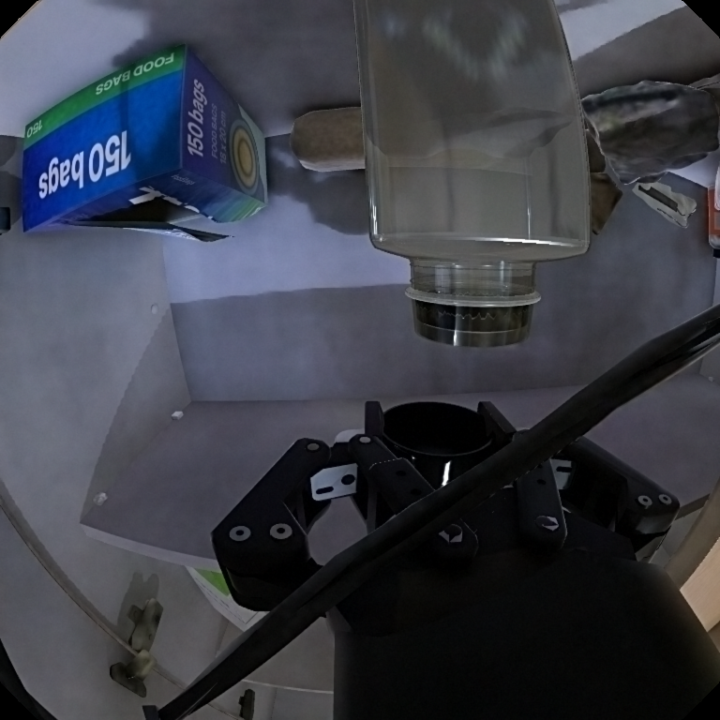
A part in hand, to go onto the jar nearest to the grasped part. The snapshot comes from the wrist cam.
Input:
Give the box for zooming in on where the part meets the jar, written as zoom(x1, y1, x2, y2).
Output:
zoom(270, 210, 600, 540)
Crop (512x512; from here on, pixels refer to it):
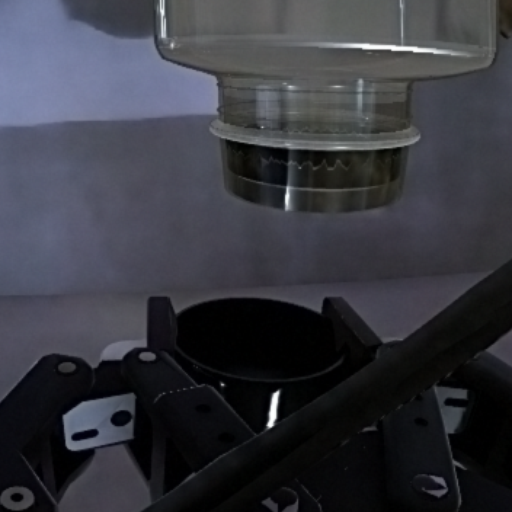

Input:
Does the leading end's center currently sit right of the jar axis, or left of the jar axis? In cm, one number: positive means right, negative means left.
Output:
-1.31

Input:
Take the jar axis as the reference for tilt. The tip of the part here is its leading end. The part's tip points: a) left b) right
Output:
b

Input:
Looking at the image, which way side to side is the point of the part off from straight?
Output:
Right

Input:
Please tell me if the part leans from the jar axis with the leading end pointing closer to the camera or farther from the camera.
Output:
farther

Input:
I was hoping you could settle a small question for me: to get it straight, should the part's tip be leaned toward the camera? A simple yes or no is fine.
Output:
Yes

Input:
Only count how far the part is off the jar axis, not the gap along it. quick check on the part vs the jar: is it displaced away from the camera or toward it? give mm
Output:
toward the camera, 5.9 mm

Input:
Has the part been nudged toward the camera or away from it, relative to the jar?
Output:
Toward it

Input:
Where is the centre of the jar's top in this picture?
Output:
(313, 186)

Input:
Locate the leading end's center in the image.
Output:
(259, 332)

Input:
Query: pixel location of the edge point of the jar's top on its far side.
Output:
(310, 166)

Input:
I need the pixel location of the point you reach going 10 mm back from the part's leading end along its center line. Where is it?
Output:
(255, 362)

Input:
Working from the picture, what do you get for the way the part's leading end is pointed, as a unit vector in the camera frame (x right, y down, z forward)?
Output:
[0.02, -0.96, -0.28]

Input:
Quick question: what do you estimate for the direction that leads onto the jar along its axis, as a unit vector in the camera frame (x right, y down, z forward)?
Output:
[-0.06, -0.94, -0.34]

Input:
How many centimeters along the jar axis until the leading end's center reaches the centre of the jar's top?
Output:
4.27 cm

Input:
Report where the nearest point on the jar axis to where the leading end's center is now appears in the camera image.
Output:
(303, 325)

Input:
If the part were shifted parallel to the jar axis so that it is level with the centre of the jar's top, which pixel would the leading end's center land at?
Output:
(264, 190)
